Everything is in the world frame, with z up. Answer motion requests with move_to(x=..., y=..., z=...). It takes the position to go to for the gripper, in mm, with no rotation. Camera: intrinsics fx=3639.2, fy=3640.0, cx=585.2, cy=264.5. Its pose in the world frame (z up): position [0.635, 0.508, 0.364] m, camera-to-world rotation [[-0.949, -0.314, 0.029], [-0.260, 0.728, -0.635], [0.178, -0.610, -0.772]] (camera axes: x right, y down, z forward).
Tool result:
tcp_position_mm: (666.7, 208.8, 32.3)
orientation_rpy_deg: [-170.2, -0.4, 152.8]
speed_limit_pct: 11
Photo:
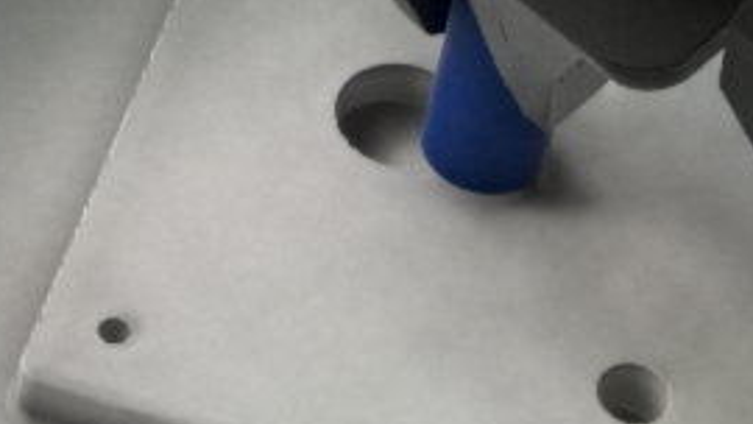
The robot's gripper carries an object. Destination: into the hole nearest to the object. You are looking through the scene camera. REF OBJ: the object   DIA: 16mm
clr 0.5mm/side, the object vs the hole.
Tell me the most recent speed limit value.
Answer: 11%
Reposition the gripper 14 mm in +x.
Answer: move_to(x=680.7, y=208.8, z=32.3)
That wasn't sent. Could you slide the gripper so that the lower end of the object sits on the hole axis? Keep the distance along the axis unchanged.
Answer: move_to(x=677.7, y=207.3, z=32.3)
